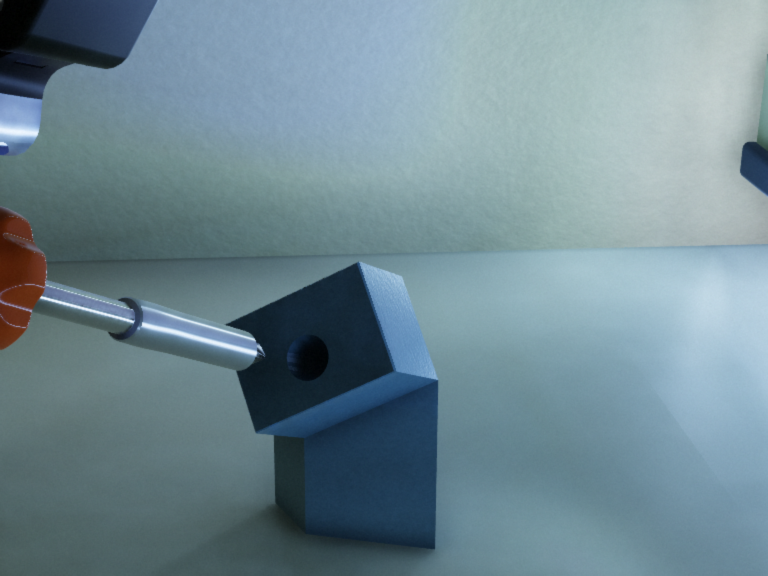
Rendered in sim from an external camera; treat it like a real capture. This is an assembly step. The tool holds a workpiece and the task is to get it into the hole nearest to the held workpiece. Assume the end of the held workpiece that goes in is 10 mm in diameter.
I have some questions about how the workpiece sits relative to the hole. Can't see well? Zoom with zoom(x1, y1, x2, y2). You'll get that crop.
zoom(160, 250, 370, 460)
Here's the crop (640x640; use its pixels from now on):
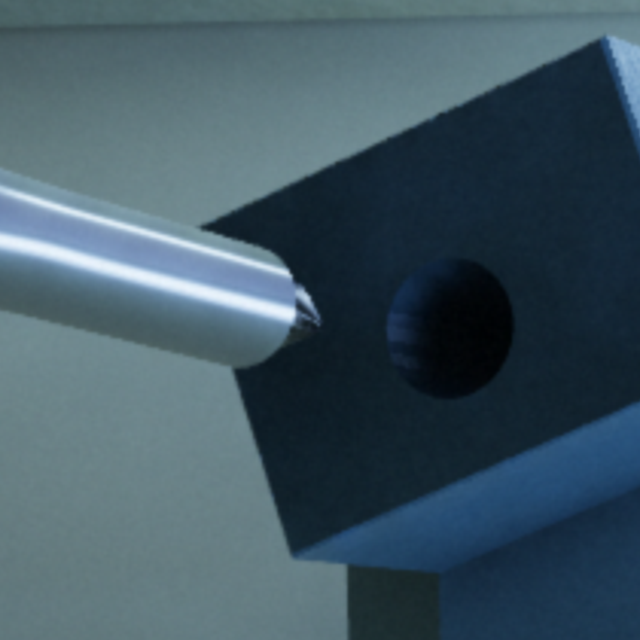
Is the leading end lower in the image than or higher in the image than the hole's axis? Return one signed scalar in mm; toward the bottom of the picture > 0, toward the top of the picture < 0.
2.0
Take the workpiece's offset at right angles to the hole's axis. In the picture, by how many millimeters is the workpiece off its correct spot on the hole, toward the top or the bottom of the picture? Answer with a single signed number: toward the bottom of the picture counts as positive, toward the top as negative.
+2.0 mm
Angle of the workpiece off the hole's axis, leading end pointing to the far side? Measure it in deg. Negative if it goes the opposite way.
-4
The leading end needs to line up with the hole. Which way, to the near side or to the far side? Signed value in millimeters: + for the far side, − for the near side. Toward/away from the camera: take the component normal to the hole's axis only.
-0.6
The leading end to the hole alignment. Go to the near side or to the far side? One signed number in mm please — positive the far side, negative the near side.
-0.6
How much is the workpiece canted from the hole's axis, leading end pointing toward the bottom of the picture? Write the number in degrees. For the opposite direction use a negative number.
2
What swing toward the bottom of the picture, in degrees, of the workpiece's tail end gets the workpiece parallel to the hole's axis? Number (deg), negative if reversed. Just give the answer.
2
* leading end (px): (318, 327)
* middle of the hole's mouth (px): (449, 328)
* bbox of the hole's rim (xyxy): [386, 258, 513, 398]
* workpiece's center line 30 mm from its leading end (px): (116, 272)
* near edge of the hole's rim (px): (512, 340)
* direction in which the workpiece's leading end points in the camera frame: [0.46, 0.18, 0.87]
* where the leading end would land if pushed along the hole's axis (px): (438, 349)
